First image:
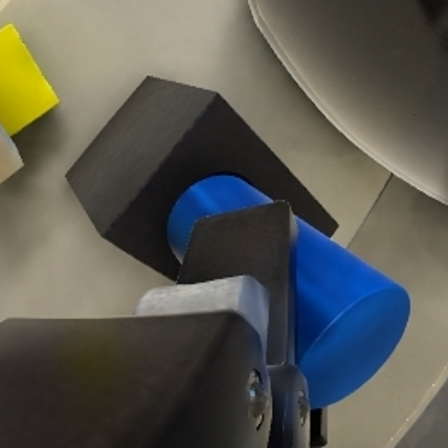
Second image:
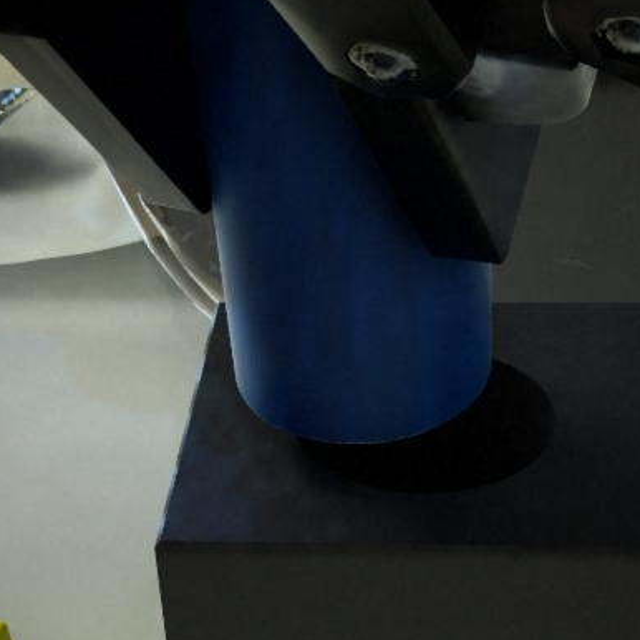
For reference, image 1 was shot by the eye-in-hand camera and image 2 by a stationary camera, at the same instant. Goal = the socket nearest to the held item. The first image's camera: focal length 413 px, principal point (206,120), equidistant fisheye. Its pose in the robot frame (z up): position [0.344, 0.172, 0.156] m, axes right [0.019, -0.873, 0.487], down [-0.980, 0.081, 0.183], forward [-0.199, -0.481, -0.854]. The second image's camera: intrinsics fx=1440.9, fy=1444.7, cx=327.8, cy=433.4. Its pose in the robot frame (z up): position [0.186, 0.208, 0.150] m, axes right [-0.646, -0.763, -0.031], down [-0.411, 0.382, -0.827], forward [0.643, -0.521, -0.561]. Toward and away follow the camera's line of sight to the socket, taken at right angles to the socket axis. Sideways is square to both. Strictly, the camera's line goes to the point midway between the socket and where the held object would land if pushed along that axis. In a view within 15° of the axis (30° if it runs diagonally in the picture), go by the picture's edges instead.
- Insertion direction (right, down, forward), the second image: [0.03, 0.83, 0.56]
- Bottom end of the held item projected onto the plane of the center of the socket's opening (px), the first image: (201,212)
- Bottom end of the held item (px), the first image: (214,222)
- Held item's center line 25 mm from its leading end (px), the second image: (349,168)
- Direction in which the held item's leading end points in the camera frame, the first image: [-0.42, -0.22, 0.88]
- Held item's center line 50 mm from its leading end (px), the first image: (325,325)
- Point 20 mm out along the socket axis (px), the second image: (424,262)
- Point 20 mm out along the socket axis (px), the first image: (256,245)

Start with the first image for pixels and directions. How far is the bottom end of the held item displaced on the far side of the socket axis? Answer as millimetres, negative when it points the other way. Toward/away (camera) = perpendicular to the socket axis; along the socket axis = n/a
-7.0

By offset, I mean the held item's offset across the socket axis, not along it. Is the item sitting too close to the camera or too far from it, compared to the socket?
Too close
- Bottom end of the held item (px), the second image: (362,366)
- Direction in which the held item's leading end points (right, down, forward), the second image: [0.07, 0.78, 0.62]
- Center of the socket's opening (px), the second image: (423,415)
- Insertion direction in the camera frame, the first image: [-0.49, -0.18, 0.85]
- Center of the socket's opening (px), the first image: (218,218)
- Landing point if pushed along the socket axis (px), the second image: (364,423)

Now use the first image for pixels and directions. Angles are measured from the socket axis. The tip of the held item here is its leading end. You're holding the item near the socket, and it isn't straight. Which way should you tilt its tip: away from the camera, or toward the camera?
toward

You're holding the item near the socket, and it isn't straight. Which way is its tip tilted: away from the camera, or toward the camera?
away

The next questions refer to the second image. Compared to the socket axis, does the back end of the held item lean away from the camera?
No

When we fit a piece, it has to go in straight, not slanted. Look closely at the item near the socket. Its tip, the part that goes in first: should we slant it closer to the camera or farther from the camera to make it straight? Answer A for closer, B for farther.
A
